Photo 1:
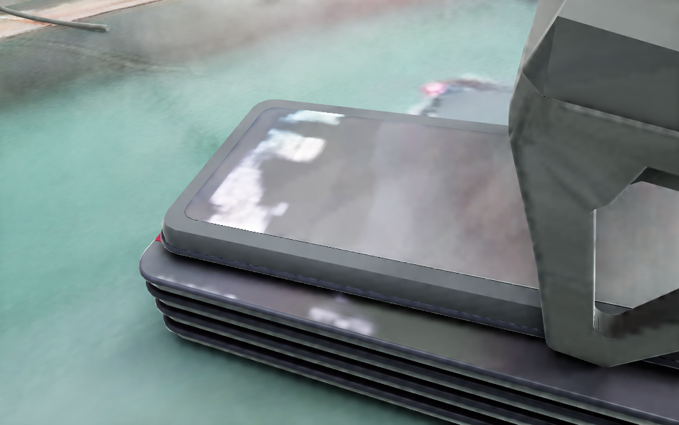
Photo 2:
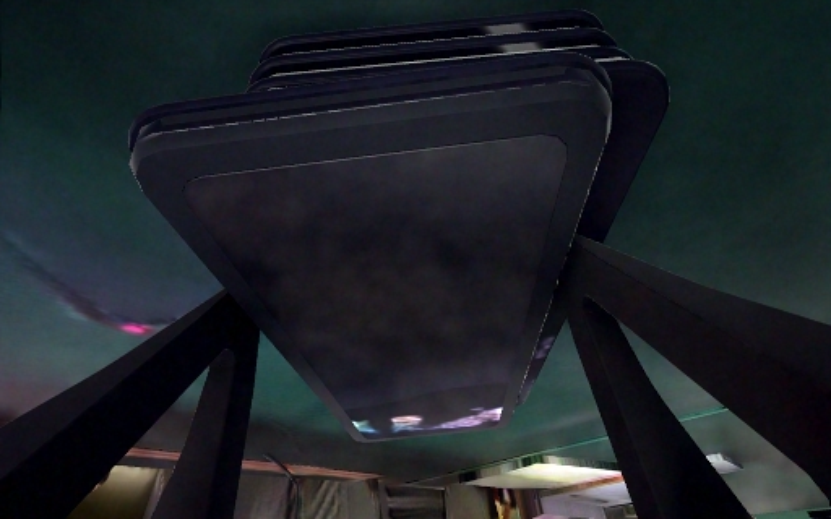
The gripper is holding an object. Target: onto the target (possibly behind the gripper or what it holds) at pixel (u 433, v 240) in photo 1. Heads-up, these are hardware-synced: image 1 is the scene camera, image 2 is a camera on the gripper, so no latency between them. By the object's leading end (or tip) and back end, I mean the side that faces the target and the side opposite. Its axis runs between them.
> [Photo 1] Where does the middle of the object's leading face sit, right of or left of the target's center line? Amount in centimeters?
right, 0.58 cm

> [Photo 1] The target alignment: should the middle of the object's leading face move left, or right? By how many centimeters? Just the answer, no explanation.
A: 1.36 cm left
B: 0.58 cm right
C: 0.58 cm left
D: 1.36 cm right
C

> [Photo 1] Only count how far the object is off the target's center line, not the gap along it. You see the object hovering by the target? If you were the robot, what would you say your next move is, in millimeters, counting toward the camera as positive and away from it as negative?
+9.5 mm

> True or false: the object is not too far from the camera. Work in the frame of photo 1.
False

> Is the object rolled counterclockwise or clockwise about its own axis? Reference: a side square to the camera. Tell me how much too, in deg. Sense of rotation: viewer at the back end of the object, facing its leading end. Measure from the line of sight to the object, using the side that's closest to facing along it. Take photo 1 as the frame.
clockwise, 10°

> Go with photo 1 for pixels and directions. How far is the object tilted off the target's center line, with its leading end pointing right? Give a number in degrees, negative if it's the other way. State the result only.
0

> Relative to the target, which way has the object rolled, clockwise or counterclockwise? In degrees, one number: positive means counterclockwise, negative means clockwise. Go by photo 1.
2

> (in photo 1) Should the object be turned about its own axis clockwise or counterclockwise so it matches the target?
clockwise

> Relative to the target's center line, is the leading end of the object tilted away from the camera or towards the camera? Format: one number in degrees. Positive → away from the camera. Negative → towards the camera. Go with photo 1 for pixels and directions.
1
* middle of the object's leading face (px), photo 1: (455, 211)
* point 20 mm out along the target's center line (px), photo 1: (434, 186)
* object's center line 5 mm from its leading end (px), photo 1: (455, 199)
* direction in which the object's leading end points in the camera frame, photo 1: [0.10, 0.73, 0.68]
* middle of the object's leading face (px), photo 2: (414, 341)
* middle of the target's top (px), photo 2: (446, 336)
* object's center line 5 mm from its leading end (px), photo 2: (415, 355)
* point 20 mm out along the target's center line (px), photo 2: (453, 397)
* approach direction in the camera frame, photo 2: [-0.05, -0.78, 0.62]
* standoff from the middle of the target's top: 0.27 cm
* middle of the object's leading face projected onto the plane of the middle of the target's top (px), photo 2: (414, 333)
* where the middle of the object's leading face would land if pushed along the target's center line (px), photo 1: (454, 218)

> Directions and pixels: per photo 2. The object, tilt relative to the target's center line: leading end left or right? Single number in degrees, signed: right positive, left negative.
-1

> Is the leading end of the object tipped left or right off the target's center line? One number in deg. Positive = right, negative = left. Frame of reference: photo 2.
-1
